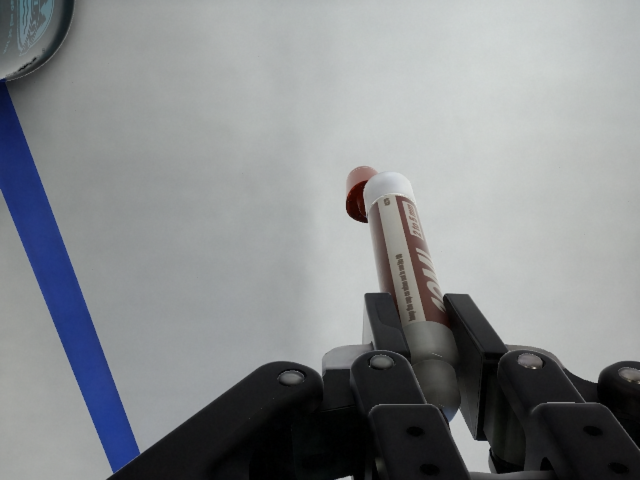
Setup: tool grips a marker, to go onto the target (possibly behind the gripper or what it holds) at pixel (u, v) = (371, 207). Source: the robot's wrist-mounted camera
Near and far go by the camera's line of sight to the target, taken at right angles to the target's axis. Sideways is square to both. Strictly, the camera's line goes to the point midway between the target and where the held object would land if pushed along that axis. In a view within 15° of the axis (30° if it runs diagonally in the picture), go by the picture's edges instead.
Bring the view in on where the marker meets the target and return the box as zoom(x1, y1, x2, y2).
zoom(300, 110, 440, 250)
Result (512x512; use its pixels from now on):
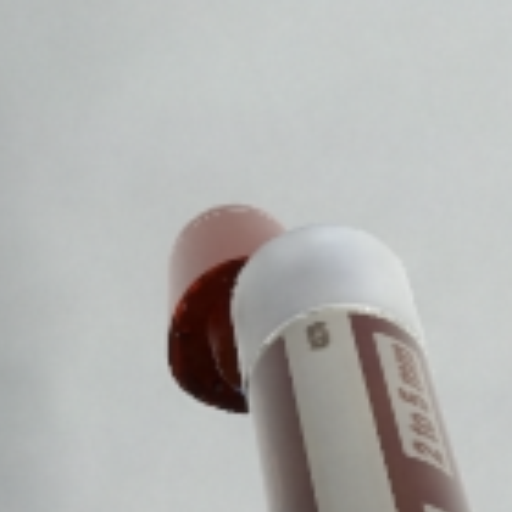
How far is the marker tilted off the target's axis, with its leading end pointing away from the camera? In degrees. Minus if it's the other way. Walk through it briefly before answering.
If it were straight, the marker would be seen about 22° from end-on
It's seen about 30° from end-on
Its tail end leans 30 - 22 = 8° further from the camera, so its leading end points nearer to the camera
=> -8
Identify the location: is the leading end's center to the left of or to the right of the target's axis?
right
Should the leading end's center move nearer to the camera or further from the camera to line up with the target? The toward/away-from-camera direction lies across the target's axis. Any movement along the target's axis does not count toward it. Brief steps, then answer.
Leading end at [319, 301], target at [260, 356]
Gap along the axis ≈ 8.5 mm
Pushed straight on, it lands at [308, 272]
Its miss has a component of 62.9 px nearer to the camera
Scale that way ≈ 8.9 px/mm
Offset = 62.9 / 8.9 = 7.1 mm
=> further
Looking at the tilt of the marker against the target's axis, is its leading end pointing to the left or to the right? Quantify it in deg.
right, 4 deg
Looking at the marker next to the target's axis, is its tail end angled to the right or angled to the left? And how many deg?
left, 4 deg
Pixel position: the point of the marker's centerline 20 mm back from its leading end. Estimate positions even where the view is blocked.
[343, 407]
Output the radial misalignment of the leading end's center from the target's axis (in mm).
10.3 mm
